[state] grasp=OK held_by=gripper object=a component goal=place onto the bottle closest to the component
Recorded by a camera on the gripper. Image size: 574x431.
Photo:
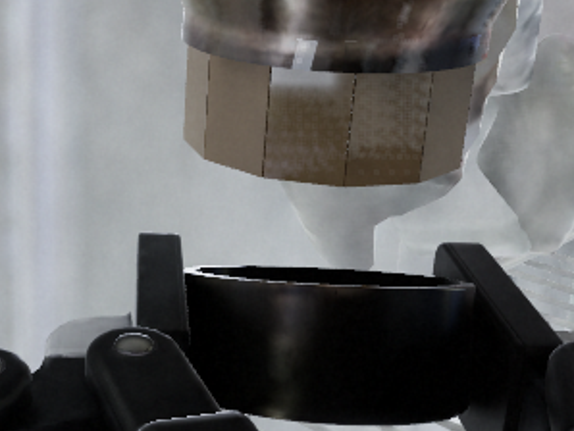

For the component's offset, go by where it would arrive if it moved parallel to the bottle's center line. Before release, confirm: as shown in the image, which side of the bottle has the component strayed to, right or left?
Right
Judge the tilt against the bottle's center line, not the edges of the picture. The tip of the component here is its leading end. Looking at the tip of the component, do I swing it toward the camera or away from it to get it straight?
Toward
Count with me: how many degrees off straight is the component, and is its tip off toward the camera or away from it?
19 degrees, away from the camera.
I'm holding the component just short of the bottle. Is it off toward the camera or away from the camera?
It's off away from the camera.
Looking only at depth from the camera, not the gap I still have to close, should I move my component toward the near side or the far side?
Toward the near side.
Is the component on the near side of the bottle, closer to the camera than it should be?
No
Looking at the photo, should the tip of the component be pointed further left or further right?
It should be pointed further right.
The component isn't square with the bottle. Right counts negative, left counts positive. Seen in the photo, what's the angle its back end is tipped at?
-3°
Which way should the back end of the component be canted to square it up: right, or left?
It should be canted left.
